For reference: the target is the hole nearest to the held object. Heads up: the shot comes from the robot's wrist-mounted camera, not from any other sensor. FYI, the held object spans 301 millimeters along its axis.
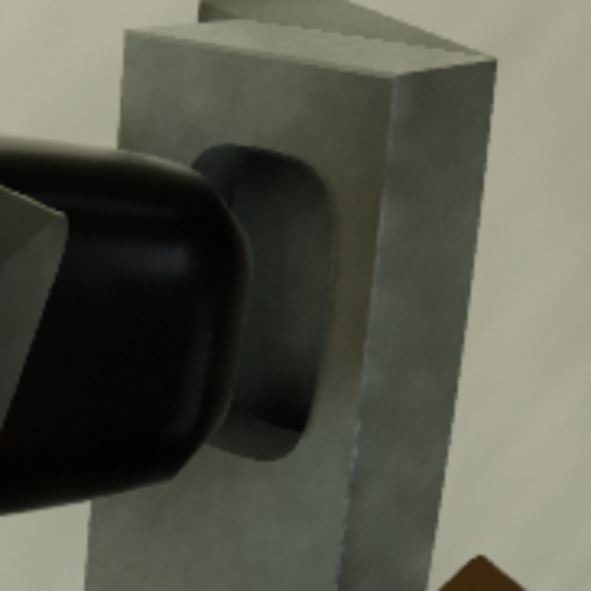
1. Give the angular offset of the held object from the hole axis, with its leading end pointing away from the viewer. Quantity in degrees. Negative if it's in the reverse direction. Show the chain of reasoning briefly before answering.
If it were straight, the held object would be seen about 36° from end-on
It's seen about 54° from end-on
Its back end leans 54 - 36 = 18° away from the viewer, so its leading end points toward the viewer
=> -18
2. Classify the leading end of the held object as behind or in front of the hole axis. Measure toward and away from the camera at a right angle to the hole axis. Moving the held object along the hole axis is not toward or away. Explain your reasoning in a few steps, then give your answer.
Leading end at (215, 320), hole at (245, 304)
Gap along the axis ≈ 10.5 mm
Pushed straight in, it lands at (259, 304)
Its miss has a component of 13.5 px toward the viewer
Scale that way ≈ 6.3 px/mm
Offset = 13.5 / 6.3 = 2.1 mm
=> In front
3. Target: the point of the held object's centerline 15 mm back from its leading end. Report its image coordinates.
(113, 324)
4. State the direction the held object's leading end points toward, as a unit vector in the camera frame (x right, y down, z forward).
[0.88, 0.00, 0.47]
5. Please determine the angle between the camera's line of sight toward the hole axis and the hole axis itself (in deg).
35 degrees
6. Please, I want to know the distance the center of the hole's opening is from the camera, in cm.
21.6 cm
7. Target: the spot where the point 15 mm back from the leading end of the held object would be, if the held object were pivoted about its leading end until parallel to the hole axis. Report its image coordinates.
(144, 344)
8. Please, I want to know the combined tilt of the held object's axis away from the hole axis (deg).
21 degrees
